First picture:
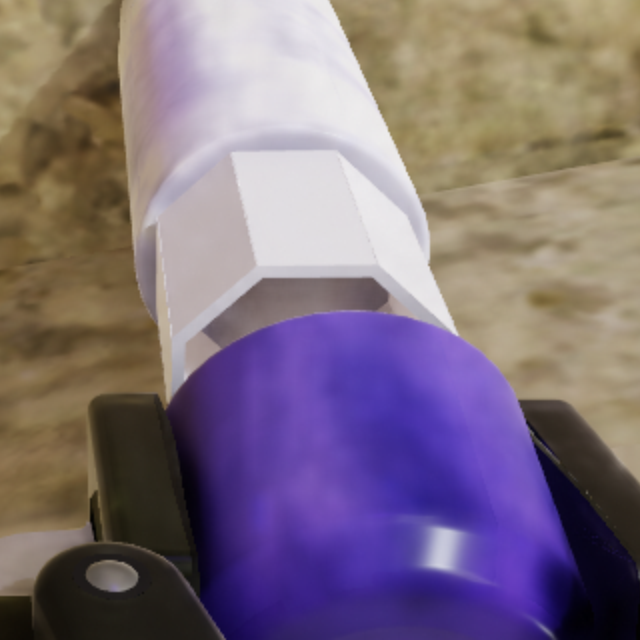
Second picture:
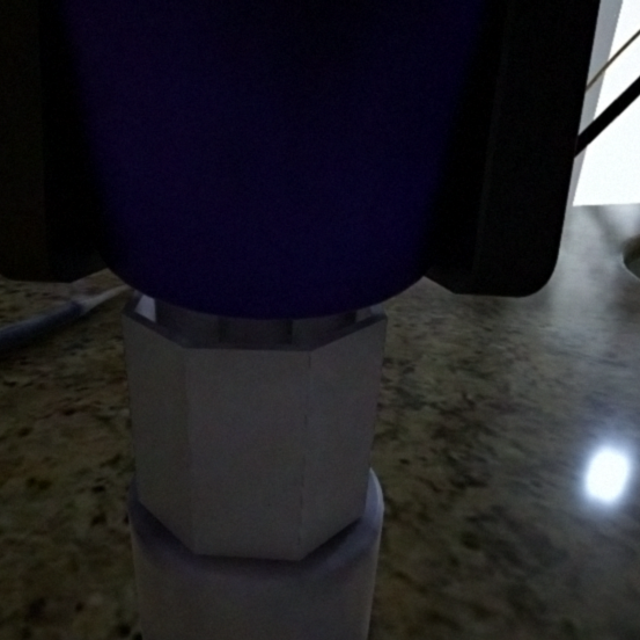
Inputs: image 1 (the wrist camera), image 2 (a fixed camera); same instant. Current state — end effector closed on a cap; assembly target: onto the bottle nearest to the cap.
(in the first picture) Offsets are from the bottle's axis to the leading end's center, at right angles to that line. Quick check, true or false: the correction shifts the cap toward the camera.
True
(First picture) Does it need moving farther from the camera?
No.
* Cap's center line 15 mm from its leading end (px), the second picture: (269, 97)
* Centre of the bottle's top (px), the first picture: (314, 386)
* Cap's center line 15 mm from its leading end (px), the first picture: (361, 558)
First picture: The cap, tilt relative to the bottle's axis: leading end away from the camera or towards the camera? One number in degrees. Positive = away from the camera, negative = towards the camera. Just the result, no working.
-10
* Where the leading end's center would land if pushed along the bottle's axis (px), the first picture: (322, 399)
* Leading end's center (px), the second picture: (262, 240)
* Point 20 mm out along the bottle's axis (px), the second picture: (256, 115)
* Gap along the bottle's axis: 7.1 mm
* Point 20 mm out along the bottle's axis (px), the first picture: (345, 507)
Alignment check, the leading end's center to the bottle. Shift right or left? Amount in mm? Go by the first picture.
0.5 mm left
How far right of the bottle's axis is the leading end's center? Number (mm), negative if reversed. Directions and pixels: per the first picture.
0.5
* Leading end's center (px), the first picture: (332, 439)
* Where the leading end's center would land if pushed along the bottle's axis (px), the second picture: (261, 299)
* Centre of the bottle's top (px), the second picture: (254, 294)
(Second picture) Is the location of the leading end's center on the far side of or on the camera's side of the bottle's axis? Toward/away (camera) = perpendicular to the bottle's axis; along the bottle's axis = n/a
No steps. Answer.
Camera's side
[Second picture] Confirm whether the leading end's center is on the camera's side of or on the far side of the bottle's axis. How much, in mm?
1.6 mm to the camera's side
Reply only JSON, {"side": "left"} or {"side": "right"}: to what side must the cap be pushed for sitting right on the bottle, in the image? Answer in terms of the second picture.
{"side": "left"}
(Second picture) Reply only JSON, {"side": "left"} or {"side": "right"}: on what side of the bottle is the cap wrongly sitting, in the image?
{"side": "right"}
